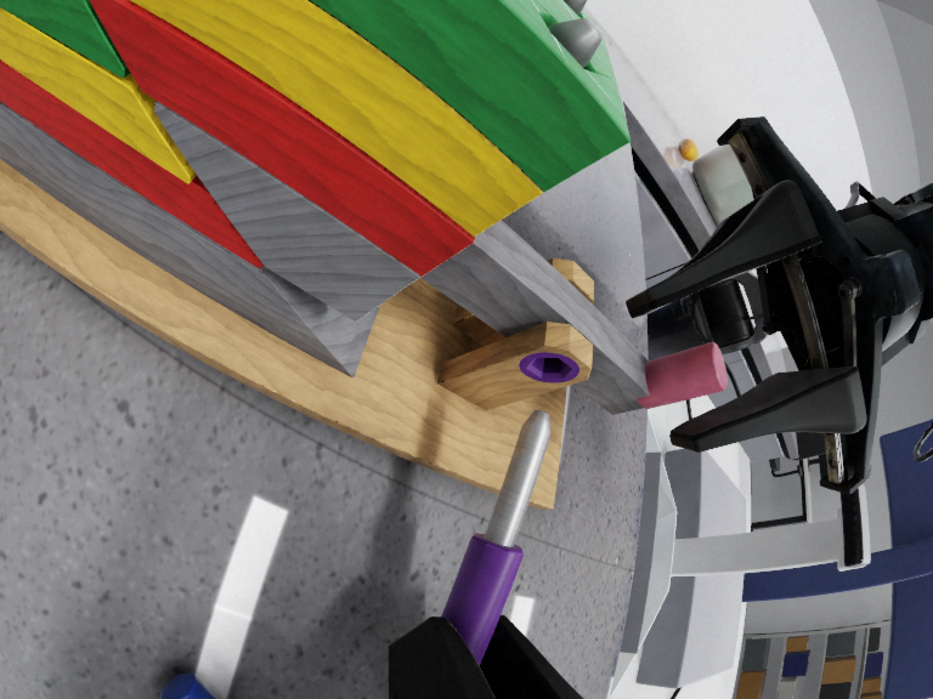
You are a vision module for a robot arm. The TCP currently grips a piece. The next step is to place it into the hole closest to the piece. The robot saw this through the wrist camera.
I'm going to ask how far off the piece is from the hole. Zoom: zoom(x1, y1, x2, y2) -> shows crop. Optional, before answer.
zoom(430, 300, 670, 540)
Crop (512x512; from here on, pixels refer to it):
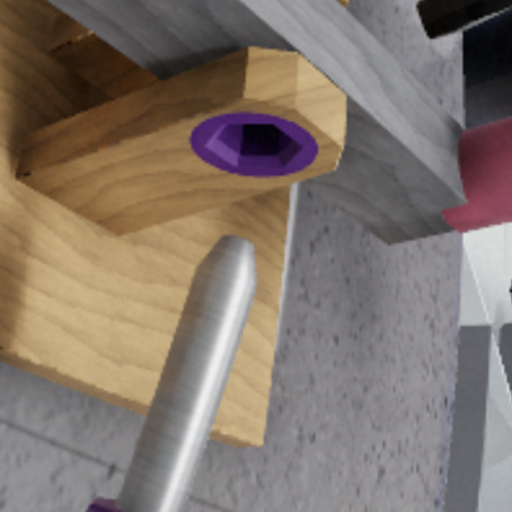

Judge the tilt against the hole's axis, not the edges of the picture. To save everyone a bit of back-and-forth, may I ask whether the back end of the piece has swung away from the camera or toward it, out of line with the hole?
Away
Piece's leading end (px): [238, 239]
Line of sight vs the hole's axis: 61°

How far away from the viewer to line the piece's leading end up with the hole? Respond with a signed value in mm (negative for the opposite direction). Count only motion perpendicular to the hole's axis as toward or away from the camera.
-0.2
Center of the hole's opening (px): [253, 145]
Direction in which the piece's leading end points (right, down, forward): [0.33, -0.91, 0.26]
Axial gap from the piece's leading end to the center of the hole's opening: 13.4 mm

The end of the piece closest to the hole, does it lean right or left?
It leans right.
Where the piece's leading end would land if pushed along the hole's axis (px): [249, 145]
